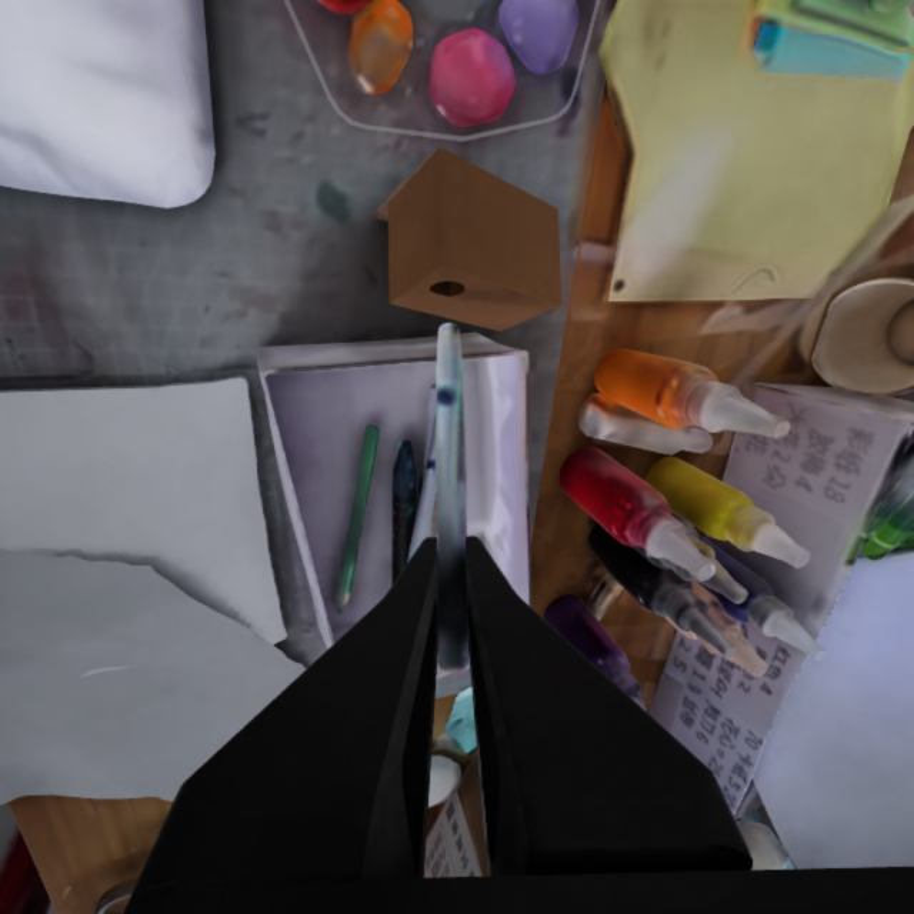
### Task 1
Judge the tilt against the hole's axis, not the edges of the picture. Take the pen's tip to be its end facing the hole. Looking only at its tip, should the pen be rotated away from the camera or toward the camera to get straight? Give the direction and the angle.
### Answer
Toward the camera, 15°
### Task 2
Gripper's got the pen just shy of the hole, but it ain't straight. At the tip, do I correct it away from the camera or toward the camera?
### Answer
Toward
